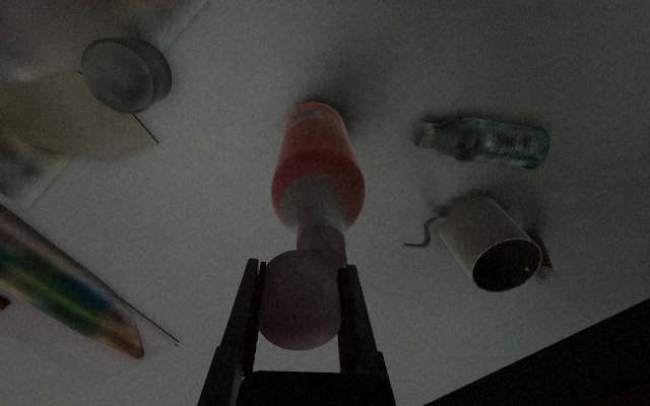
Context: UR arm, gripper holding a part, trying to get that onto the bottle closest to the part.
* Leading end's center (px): (301, 280)
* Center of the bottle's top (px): (322, 268)
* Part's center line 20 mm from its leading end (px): (300, 319)
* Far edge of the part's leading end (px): (302, 307)
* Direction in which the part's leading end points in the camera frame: [-0.05, -0.48, 0.87]
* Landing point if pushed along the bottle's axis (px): (301, 258)
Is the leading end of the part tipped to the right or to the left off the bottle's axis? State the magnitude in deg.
Right, 0.2°
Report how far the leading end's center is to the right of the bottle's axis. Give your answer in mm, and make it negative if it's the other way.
-9.6
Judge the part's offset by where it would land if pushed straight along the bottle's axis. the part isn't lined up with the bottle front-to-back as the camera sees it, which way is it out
forward, toward the camera
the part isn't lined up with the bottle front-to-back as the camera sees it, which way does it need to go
back, away from the camera
